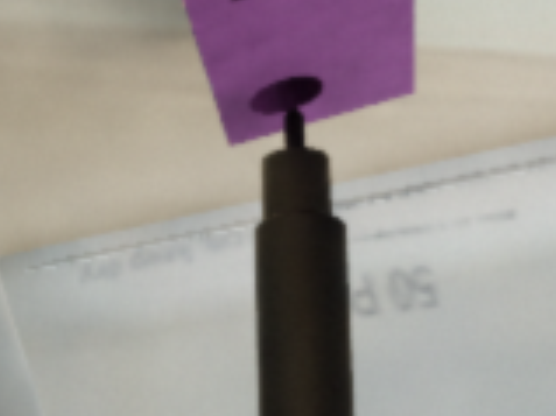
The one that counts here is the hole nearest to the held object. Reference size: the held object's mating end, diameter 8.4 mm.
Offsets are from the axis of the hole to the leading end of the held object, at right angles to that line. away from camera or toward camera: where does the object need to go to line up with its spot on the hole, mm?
away from camera, 2.0 mm
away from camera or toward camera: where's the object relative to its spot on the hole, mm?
toward camera, 2.0 mm
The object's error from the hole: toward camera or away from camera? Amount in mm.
Toward camera, 2.0 mm.
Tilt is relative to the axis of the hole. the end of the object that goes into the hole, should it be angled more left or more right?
left
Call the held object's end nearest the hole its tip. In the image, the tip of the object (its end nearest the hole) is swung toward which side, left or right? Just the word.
right
